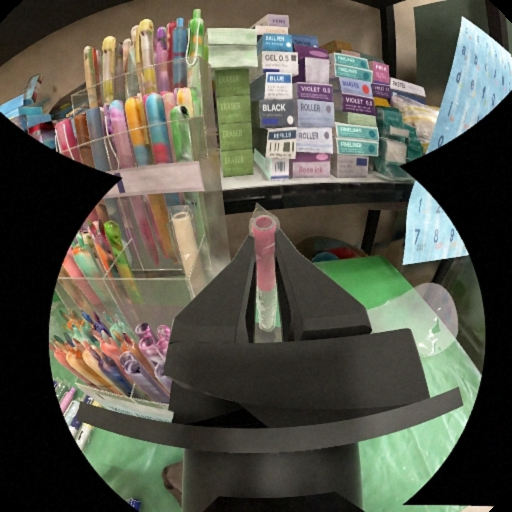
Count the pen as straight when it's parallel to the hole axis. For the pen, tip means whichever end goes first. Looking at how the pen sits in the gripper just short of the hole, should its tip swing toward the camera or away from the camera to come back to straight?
Its tip should swing 17° toward the camera.

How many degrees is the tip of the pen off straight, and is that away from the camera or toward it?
17°, away from the camera

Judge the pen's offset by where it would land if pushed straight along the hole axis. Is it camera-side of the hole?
Yes.
